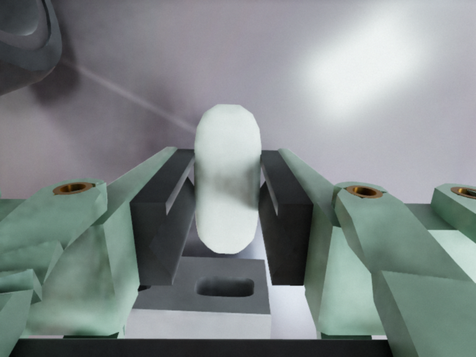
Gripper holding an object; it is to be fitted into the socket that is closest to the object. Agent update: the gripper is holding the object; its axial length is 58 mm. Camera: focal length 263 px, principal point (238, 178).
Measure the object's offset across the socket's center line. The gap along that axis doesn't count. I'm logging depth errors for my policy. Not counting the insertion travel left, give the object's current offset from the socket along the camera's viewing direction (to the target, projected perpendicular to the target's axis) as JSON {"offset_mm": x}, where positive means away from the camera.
{"offset_mm": -1.8}
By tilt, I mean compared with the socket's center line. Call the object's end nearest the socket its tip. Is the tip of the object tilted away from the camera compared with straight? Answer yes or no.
no
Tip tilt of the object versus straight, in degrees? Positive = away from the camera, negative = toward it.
-1.7°
